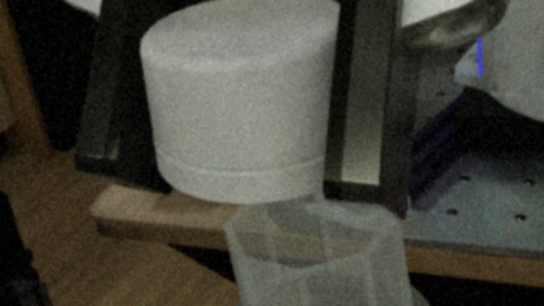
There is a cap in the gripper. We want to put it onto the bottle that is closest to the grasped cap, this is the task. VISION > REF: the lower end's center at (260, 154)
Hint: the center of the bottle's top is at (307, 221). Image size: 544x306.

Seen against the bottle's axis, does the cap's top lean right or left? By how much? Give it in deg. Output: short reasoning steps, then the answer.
Lower end at (260, 154)
20 mm back along its center line: (242, 35)
If it were straight, that would be at (235, 36)
The difference has a component of 7.4 px right
At about 6.96 px/mm, that's 7.4 / 6.96 = 1.1 mm
Its top leans asin(1.1 / 20) = 3° that way, so its lower end points left
So: Right, 3 deg

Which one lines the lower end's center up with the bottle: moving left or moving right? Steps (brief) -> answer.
Lower end at (260, 154), bottle at (307, 221)
Gap along the axis ≈ 10.3 mm
Pushed straight on, it lands at (271, 210)
Its miss has a component of 33.1 px left
Scale that way ≈ 6.51 px/mm
Offset = 33.1 / 6.51 = 5.1 mm
So: Right

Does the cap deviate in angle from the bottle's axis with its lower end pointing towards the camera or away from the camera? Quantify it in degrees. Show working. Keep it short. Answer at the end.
Lower end at (260, 154)
20 mm back along its center line: (242, 35)
If it were straight, that would be at (235, 36)
The difference has a component of 0.5 px towards the camera
At about 2.53 px/mm, that's 0.5 / 2.53 = 0.2 mm
Its top leans asin(0.2 / 20) = 1° that way, so its lower end points away from the camera
So: Away, 1 deg

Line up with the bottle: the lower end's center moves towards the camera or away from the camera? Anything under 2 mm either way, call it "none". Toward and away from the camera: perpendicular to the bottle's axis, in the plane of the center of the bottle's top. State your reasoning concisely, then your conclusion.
Lower end at (260, 154), bottle at (307, 221)
Gap along the axis ≈ 10.3 mm
Pushed straight on, it lands at (271, 210)
Its miss has a component of 17.0 px away from the camera
Scale that way ≈ 3.56 px/mm
Offset = 17.0 / 3.56 = 4.8 mm
So: Towards

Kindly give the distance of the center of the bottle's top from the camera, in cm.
14.2 cm

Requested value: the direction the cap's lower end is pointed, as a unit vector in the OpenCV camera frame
[0.20, 0.89, 0.41]

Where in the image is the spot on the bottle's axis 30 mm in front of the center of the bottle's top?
(273, 43)
